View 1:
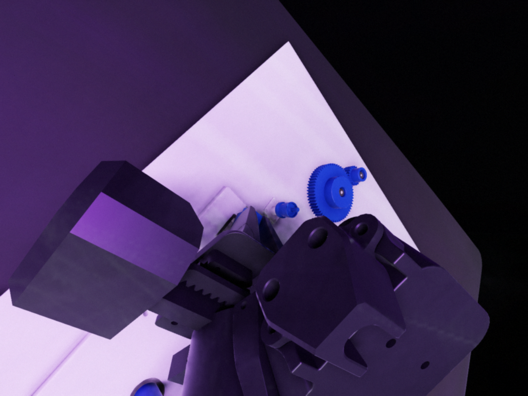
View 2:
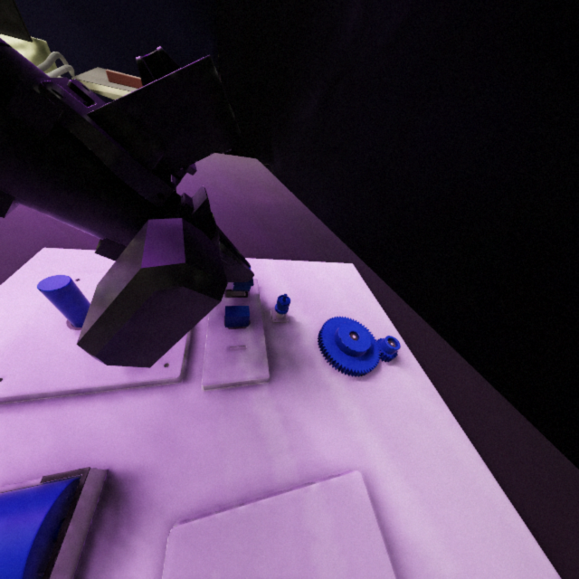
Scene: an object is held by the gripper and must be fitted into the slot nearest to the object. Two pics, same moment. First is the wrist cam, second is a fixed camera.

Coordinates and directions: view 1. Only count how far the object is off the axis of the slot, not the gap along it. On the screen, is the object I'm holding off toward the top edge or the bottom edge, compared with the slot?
top
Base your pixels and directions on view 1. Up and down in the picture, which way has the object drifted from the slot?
Up
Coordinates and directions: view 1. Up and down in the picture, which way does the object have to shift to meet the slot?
Down
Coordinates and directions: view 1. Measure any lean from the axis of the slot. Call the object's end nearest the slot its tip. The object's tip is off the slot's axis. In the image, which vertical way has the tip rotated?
Down
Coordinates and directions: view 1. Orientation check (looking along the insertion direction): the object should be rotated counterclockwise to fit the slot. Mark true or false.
False
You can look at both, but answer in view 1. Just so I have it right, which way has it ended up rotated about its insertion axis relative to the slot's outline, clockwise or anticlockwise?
Anticlockwise
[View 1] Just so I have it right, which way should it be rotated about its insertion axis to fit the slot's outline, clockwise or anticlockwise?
Clockwise
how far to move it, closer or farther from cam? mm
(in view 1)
closer, 2 mm
